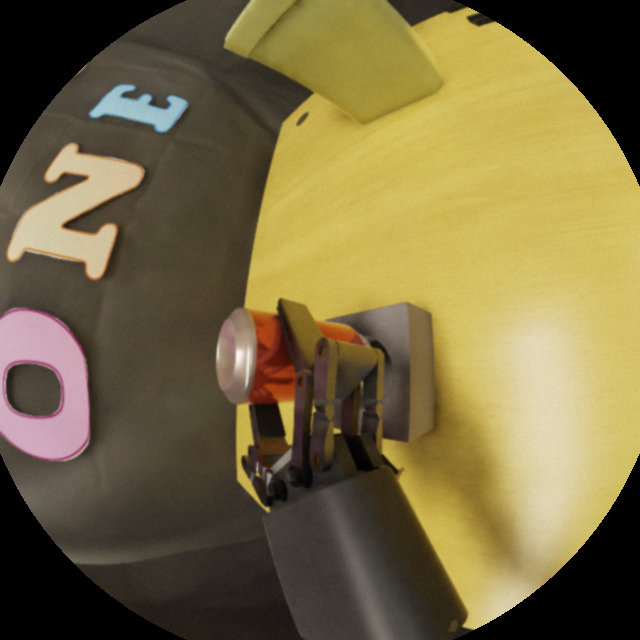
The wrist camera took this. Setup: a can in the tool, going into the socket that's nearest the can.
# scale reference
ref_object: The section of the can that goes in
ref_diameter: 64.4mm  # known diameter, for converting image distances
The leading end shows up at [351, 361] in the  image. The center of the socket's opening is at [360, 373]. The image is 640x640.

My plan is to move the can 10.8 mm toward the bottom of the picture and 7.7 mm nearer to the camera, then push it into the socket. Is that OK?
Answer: No. Tilt the can's tail end 4 deg nearer to the camera, pivoting on its leading end. Then make that move, and push it straight in.
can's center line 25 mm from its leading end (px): [330, 360]
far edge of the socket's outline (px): [333, 372]
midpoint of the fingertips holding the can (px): [271, 336]
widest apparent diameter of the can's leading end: 58 px
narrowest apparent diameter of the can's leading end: 42 px
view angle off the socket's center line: 39 deg
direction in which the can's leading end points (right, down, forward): [0.79, 0.14, 0.60]
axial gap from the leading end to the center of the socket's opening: 3.9 mm
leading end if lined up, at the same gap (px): [357, 373]
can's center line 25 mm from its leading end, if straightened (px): [331, 360]
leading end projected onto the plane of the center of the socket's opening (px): [354, 361]
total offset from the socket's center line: 13.2 mm
